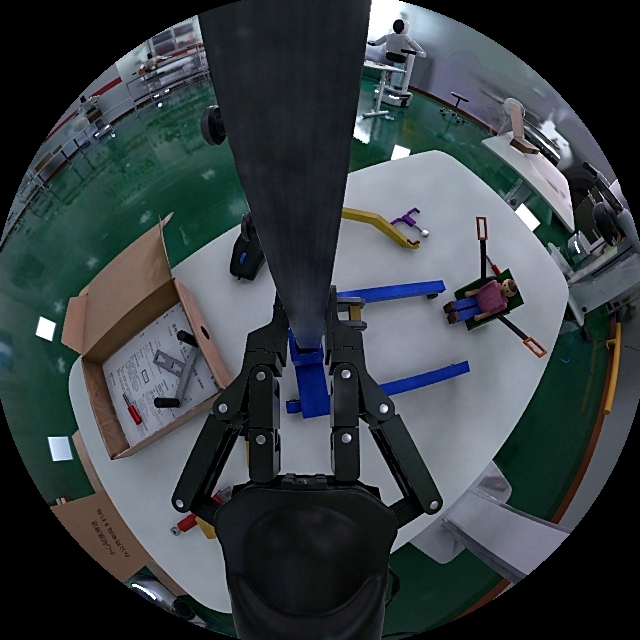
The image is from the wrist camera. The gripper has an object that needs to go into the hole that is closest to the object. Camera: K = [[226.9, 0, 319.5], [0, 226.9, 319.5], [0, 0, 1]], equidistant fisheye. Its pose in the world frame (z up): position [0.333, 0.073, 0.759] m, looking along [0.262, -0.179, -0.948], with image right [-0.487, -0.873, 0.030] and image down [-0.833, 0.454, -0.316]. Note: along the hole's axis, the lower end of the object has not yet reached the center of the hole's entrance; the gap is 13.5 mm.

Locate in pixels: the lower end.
(309, 337)
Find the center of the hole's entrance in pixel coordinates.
(305, 343)
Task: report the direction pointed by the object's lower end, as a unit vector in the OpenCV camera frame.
[-0.02, 0.29, 0.96]
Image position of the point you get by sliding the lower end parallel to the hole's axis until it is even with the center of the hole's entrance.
(309, 341)
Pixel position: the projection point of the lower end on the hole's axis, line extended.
(304, 339)
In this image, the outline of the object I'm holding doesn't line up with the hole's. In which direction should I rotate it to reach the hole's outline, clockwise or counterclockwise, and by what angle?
Counterclockwise, 9°.
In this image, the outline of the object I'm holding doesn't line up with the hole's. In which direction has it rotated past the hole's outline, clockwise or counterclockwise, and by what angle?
Clockwise, 9°.
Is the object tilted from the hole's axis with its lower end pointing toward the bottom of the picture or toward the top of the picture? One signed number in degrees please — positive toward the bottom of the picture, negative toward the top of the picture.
-1
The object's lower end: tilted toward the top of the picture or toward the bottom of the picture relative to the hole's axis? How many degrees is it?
1 deg up
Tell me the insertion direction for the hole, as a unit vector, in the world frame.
[0.00, 0.00, -1.00]
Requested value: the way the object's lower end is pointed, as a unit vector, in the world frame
[0.02, -0.02, -1.00]
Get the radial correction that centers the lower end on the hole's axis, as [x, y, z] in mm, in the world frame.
[0.5, 4.8, 0.0]
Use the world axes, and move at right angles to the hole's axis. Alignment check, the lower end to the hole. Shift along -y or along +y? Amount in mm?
4.8 mm +y
